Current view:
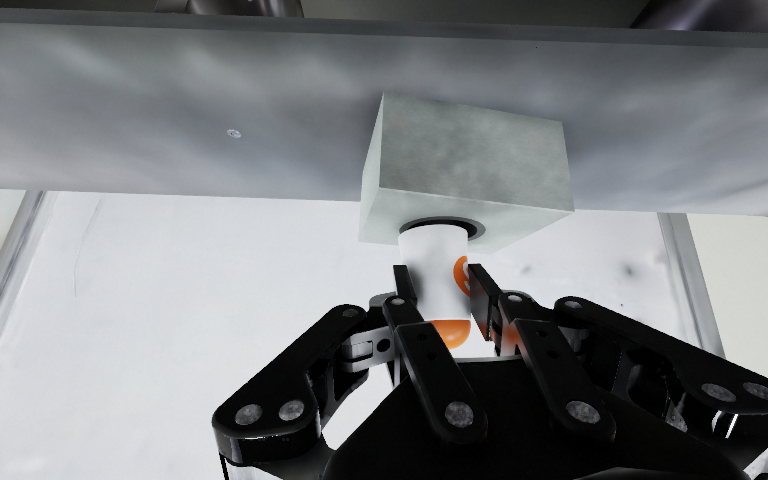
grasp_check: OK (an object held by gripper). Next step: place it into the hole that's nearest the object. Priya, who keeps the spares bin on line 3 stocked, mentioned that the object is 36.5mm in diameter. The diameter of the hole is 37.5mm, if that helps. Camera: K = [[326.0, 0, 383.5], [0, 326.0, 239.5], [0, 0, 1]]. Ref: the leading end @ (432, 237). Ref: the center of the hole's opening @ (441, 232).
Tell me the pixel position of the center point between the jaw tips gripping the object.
(435, 281)

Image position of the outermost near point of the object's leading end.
(431, 224)

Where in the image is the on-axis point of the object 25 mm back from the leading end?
(436, 283)

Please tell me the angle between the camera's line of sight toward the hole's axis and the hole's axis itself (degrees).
71

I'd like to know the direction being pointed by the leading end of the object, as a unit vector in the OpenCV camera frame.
[-0.03, -0.95, 0.32]

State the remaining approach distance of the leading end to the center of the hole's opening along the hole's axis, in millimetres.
4 mm

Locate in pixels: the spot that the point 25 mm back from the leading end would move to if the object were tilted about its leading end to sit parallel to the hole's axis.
(432, 283)

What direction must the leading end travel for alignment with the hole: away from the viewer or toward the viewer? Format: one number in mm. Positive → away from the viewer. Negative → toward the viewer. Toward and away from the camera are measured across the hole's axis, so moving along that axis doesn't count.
+3

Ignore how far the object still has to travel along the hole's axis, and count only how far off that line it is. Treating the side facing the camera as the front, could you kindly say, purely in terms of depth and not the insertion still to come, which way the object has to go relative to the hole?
Toward the back

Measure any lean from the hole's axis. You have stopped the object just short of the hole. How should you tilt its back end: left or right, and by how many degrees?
Left, 4°

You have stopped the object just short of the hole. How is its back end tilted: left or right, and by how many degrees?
Right, 4°
